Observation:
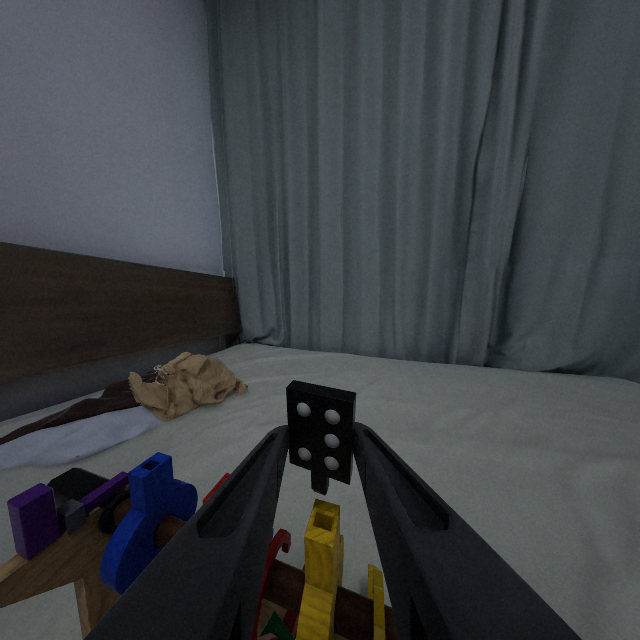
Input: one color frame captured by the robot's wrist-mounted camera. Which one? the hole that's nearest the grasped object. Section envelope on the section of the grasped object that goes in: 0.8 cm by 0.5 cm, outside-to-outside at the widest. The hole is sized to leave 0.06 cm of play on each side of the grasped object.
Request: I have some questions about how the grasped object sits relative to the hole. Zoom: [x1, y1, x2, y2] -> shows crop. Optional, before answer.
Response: [250, 420, 400, 570]
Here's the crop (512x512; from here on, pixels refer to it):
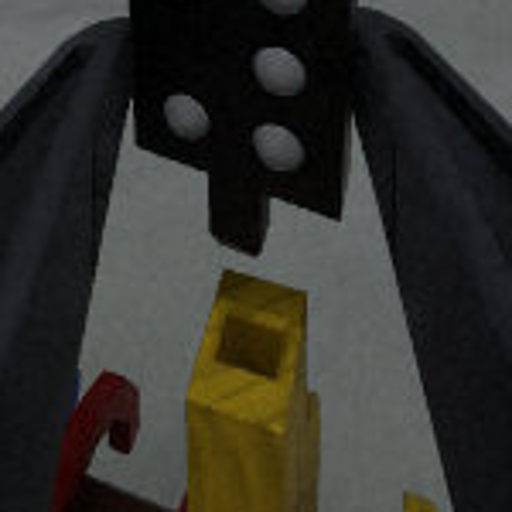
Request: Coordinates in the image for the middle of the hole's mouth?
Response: (250,339)
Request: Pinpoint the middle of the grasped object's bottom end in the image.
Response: (240,240)
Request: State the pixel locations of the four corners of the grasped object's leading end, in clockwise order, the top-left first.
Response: (222,218), (266,235), (258,264), (212,246)
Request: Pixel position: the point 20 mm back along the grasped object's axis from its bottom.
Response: (240,131)
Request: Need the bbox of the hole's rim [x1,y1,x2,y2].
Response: [210, 304, 288, 378]
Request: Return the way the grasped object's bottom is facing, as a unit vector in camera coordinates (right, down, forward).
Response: [0.00, 0.97, 0.23]
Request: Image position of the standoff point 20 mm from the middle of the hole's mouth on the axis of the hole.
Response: (250,217)
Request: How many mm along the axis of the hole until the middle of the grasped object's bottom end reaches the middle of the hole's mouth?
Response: 16 mm
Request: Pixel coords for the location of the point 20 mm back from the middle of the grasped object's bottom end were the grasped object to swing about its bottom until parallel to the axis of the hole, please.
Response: (239,115)
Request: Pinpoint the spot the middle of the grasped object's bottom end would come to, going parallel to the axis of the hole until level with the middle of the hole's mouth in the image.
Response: (240,336)
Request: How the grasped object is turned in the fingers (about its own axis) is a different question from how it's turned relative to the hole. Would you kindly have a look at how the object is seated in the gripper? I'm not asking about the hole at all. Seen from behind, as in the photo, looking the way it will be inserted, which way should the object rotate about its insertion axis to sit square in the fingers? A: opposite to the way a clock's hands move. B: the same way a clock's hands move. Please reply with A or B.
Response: A
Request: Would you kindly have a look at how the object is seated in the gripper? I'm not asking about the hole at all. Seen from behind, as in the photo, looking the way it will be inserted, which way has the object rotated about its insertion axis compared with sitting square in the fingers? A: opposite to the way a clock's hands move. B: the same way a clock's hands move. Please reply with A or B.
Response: B
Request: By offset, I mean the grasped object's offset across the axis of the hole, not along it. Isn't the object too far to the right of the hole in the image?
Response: No
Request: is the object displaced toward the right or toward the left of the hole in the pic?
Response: toward the left
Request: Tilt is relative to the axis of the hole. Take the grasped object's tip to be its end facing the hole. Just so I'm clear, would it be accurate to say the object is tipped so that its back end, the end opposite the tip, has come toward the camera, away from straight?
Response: Yes
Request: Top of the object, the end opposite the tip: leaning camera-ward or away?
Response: Camera-ward
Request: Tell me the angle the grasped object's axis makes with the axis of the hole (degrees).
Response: 8°
